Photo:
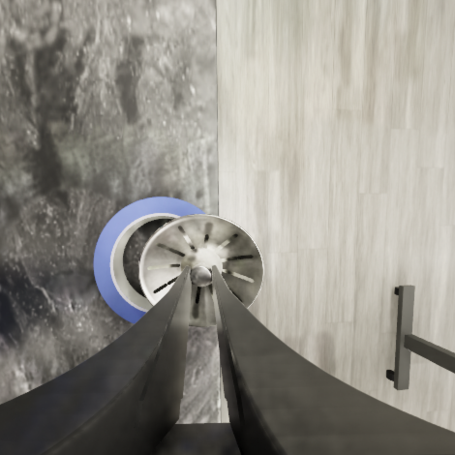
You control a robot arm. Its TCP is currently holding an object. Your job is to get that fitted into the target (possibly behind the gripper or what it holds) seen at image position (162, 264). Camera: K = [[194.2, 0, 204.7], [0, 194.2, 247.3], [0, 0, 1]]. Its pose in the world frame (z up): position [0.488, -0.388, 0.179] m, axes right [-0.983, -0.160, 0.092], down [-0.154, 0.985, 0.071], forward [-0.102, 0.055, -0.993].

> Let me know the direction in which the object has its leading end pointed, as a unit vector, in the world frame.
[-0.04, -0.29, -0.96]

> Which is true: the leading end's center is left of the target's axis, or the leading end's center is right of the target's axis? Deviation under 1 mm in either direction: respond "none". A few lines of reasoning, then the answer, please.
Leading end at (201, 266), target at (162, 264)
Gap along the axis ≈ 13.9 mm
Pushed straight in, it lands at (200, 263)
Its miss has a component of 37.4 px right
Scale that way ≈ 1.25 px/mm
Offset = 37.4 / 1.25 = 29.9 mm
So: Right

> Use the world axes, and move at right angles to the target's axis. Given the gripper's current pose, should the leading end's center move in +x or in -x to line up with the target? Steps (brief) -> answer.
Move right ≈ -29.8 mm, along [-0.99, -0.16, 0.00]
Move down in the image ≈ 0.8 mm, along [-0.16, 0.99, 0.00]
x: -29.8 × -0.99 + 0.8 × -0.16 = 29.4 mm
So: +x

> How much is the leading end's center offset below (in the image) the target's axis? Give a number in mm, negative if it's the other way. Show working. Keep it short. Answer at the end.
Leading end at (201, 266), target at (162, 264)
Gap along the axis ≈ 13.9 mm
Pushed straight in, it lands at (200, 263)
Its miss has a component of 1.0 px up in the image
Scale that way ≈ 1.23 px/mm
Offset = 1.0 / 1.23 = 0.8 mm
So: -0.8

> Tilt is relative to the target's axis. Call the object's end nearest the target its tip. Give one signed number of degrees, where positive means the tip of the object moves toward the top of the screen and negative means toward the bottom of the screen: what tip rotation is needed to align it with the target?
-16

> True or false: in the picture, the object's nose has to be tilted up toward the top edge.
False

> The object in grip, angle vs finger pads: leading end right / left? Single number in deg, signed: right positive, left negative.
0

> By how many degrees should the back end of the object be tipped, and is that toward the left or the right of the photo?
5°, toward the right.

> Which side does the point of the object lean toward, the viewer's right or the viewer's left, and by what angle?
The viewer's right, 5°

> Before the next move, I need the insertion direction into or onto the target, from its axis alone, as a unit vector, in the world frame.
[0.00, 0.00, -1.00]

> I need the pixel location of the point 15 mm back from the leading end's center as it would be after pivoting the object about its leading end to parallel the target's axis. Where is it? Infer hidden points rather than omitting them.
(203, 269)
